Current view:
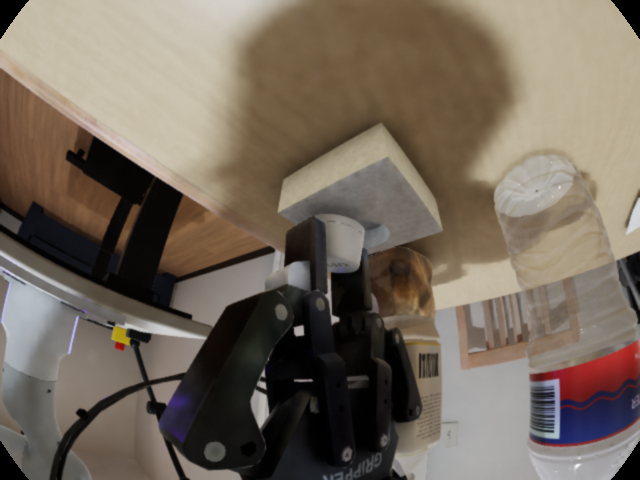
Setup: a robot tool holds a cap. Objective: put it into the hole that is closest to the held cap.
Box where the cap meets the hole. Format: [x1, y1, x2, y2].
[200, 110, 410, 320]
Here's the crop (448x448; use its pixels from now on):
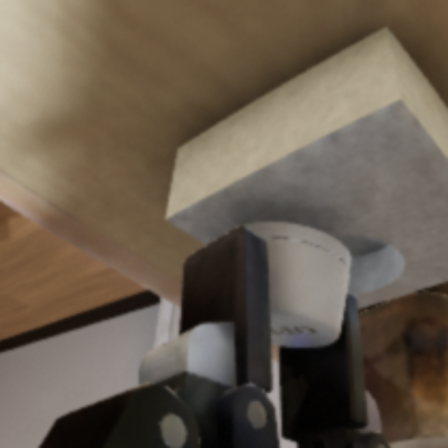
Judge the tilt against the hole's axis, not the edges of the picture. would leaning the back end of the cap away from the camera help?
no
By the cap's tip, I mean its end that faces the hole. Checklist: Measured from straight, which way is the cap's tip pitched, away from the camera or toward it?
The tip is pitched 6° toward the camera.
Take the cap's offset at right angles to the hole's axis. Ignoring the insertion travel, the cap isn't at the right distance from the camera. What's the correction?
Move it farther from the camera.
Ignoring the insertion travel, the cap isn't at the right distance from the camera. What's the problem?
It's too close to the camera.
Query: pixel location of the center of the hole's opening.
(346, 267)
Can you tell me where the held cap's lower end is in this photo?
(289, 251)
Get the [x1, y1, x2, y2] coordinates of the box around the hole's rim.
[288, 235, 404, 294]
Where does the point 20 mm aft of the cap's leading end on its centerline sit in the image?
(277, 326)
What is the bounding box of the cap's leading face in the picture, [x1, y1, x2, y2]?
[228, 221, 350, 276]
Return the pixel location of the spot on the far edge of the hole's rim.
(344, 294)
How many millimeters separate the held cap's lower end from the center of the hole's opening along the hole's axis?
2.9 mm
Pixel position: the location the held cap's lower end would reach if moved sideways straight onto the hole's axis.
(346, 276)
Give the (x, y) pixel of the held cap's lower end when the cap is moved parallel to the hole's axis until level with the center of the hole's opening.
(289, 241)
